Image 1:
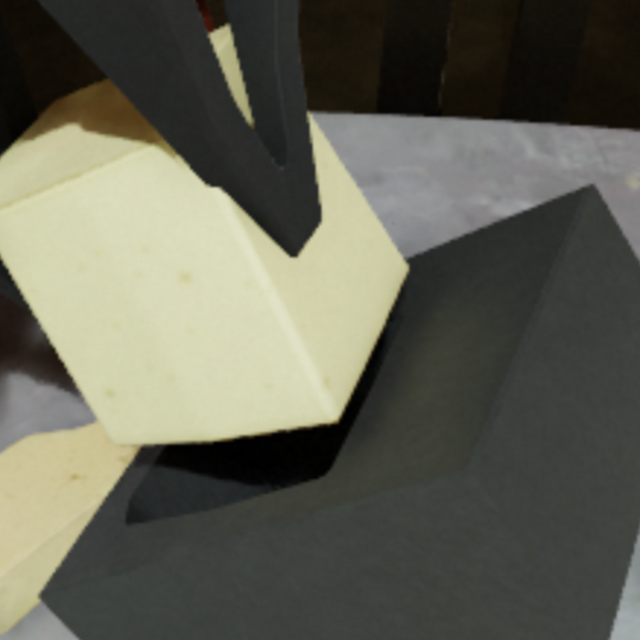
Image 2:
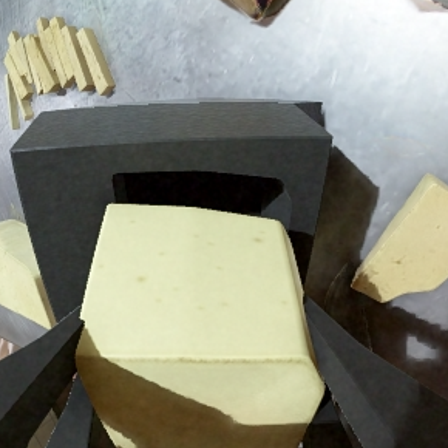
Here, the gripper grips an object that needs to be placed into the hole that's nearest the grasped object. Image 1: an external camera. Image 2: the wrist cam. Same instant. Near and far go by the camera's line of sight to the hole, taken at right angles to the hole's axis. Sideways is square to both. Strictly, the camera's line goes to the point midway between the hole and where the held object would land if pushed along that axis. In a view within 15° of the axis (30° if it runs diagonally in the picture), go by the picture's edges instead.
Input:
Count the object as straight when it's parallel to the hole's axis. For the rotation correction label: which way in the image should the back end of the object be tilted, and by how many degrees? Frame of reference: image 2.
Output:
Right, 9°

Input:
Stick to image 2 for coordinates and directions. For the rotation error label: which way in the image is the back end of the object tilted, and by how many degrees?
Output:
Left, 9°

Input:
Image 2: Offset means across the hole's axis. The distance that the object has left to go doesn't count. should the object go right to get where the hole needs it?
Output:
yes

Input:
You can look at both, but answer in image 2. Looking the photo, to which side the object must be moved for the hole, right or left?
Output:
Right

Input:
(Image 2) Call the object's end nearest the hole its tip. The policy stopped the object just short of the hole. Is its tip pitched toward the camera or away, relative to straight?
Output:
Its tip is pitched away from the camera.

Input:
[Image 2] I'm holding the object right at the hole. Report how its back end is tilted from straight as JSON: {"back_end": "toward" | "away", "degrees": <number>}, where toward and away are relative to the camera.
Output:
{"back_end": "toward", "degrees": 3}

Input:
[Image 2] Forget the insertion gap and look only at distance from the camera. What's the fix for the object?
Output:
Move it toward the camera.

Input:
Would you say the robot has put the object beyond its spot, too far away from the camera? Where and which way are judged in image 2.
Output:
Yes
